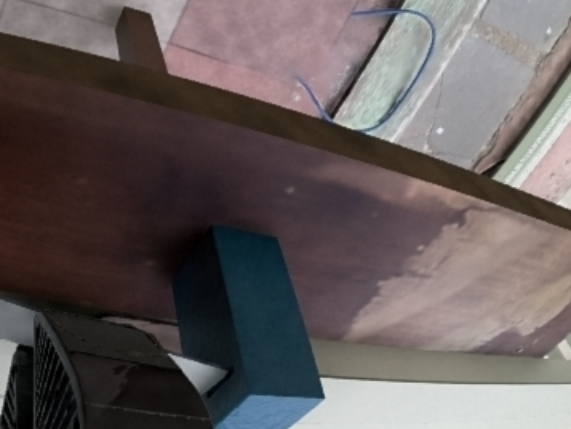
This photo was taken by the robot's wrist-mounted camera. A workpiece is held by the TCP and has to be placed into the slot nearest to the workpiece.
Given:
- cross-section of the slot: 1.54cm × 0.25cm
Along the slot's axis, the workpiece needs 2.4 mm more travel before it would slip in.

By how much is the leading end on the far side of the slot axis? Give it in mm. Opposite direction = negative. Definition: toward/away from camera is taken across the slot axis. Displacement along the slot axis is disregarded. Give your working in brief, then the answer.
Leading end at [215, 383], slot at [220, 382]
Gap along the axis ≈ 2.4 mm
Pushed straight in, it lands at [222, 384]
Its miss has a component of 3.0 px toward the camera
Scale that way ≈ 1.8 px/mm
Offset = 3.0 / 1.8 = 1.7 mm
Answer: -1.7
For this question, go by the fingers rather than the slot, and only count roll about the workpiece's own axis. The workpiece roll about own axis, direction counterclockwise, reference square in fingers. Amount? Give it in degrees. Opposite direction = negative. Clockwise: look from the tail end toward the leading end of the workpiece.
0
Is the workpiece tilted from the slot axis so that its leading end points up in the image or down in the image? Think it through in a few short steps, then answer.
Leading end at [215, 383]
50 mm back along its center line: [36, 329]
If it were straight, that would be at [28, 360]
The difference has a component of 32.2 px up in the image
At about 4.16 px/mm, that's 32.2 / 4.16 = 7.7 mm
Its tail end leans asin(7.7 / 50) = 9° that way, so its leading end points down in the image
Answer: Down
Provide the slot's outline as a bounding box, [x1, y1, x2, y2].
[206, 363, 234, 399]
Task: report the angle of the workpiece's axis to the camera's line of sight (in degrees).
61
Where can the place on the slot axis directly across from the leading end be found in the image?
[212, 381]
